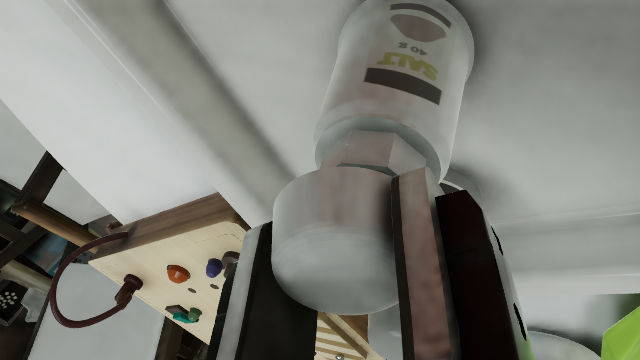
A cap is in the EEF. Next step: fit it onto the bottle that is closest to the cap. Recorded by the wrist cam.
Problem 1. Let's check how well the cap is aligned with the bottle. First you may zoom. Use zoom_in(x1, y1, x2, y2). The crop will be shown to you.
zoom_in(200, 90, 470, 360)
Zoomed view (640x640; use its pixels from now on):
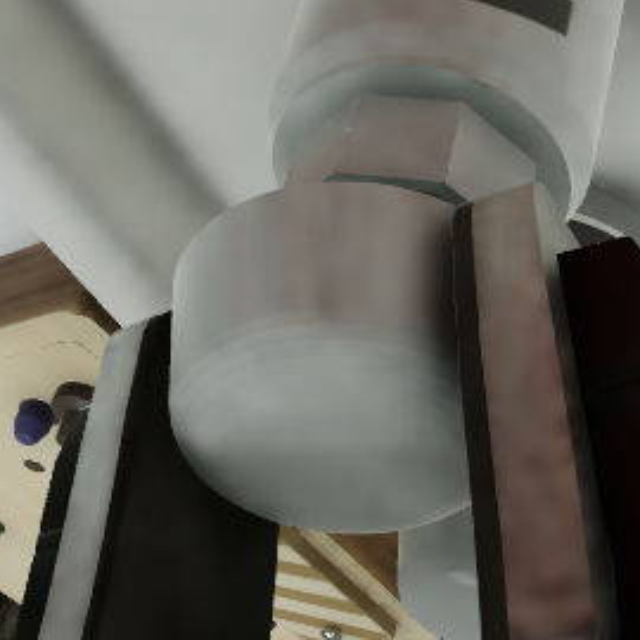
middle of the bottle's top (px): (395, 265)
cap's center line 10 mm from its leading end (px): (344, 401)
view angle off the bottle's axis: 50°
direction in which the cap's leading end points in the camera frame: [0.08, -0.71, 0.70]
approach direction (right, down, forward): [0.26, -0.71, 0.65]
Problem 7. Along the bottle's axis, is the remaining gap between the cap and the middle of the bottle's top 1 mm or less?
no
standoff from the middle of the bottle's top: 10 mm
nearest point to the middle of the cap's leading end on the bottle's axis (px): (375, 343)
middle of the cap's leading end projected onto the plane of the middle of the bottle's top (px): (370, 231)
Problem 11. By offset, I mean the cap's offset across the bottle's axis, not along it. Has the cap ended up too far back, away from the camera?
No
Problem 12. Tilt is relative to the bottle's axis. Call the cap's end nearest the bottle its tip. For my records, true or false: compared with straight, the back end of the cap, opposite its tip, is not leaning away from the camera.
True
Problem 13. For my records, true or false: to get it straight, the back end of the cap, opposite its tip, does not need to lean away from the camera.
False
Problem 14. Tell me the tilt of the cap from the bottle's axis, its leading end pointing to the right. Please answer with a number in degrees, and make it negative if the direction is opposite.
-10
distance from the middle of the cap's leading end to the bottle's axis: 5 mm
